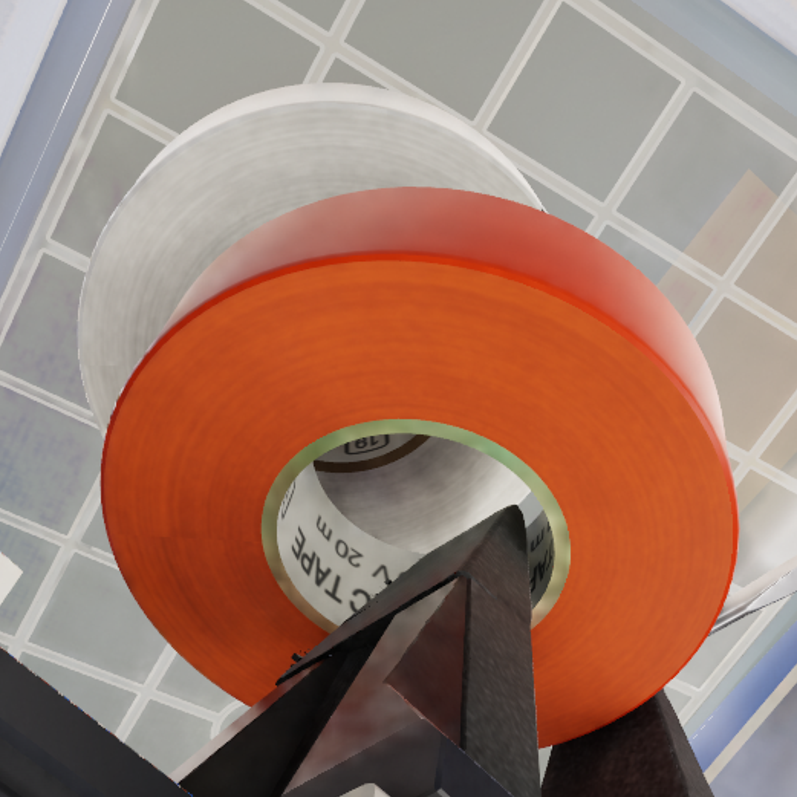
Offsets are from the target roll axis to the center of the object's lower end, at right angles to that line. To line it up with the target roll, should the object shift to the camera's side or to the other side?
the camera's side
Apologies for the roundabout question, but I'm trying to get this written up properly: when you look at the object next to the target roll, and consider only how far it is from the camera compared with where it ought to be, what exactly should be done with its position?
Move it closer to the camera
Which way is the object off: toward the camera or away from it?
Away from the camera, 5 mm.
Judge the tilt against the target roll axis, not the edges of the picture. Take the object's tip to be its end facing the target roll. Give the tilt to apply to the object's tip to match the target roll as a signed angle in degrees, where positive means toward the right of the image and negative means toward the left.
-11°
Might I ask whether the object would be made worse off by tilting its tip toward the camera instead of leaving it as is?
Yes
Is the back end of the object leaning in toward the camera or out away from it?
away
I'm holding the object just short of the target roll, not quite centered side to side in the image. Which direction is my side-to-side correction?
Leftward.
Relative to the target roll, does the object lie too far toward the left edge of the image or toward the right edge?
It lies too far toward the right edge.
